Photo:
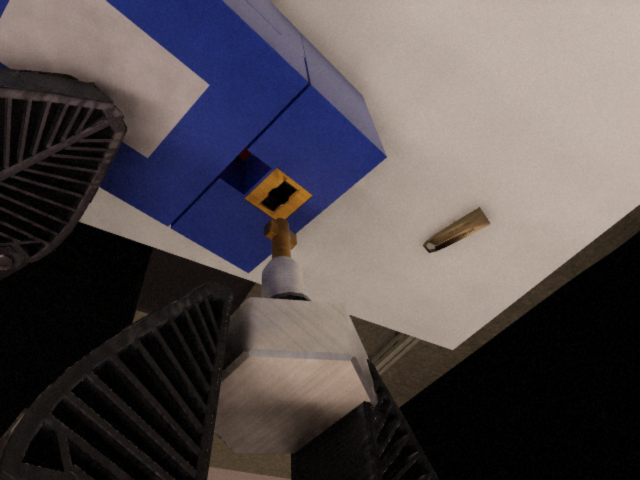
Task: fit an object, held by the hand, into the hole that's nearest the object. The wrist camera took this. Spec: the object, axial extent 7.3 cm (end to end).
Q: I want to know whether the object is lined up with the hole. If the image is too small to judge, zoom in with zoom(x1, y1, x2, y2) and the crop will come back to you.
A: zoom(180, 160, 360, 340)
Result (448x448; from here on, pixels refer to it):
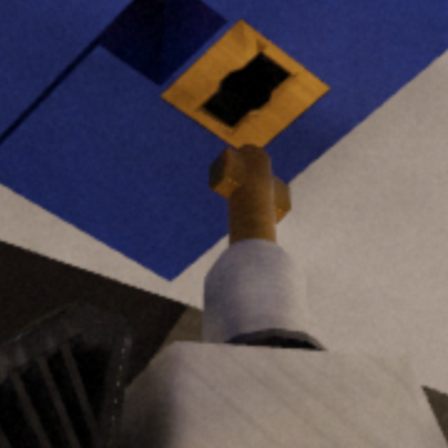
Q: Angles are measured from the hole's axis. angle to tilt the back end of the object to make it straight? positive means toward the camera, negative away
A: -5°
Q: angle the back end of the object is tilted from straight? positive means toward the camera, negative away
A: +5°
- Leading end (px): (248, 151)
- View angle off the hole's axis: 36 degrees
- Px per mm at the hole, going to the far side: 5.5
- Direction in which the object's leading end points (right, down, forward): [-0.10, -0.59, 0.80]
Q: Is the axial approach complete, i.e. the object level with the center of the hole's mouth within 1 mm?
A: No
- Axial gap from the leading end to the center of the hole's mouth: 13.2 mm
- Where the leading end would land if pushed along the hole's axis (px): (246, 95)
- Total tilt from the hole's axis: 5 degrees
